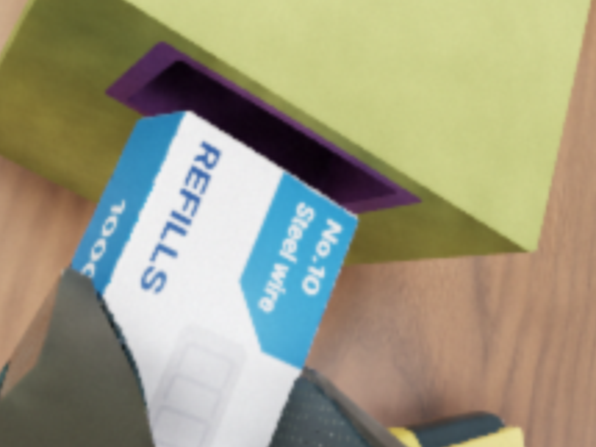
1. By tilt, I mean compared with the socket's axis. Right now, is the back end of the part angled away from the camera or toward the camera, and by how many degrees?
Away from the camera, 6 degrees

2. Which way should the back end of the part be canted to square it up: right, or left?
It should be canted right.

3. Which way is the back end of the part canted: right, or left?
It's canted left.

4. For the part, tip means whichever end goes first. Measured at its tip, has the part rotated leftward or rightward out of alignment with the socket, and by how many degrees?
Rightward, 2°
